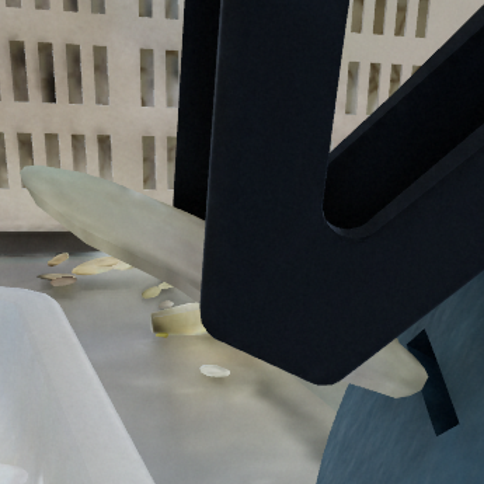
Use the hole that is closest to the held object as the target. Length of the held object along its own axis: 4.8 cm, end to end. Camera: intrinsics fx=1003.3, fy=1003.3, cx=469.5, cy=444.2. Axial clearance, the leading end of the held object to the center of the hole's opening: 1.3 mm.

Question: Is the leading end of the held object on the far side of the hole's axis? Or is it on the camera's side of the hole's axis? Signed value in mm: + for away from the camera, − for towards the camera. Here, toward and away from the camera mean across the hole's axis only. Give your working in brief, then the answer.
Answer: Leading end at (421, 375), hole at (430, 379)
Gap along the axis ≈ 1.3 mm
Pushed straight in, it lands at (430, 379)
Its miss has a component of 0.0 px away from the camera
Scale that way ≈ 3.07 px/mm
Offset = 0.0 / 3.07 = 0.0 mm
So: 0.0
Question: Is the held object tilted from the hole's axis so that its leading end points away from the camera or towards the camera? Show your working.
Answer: If it were straight, the held object would be seen about 69° from end-on
It's seen about 64° from end-on
Its tail end leans 69 - 64 = 5° towards the camera, so its leading end points away from the camera
So: Away
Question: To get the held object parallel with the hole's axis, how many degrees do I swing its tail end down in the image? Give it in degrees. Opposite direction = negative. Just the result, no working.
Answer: -1
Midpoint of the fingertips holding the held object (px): (242, 320)
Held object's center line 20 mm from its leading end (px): (276, 302)
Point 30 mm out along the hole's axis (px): (202, 259)
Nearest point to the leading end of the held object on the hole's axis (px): (421, 375)
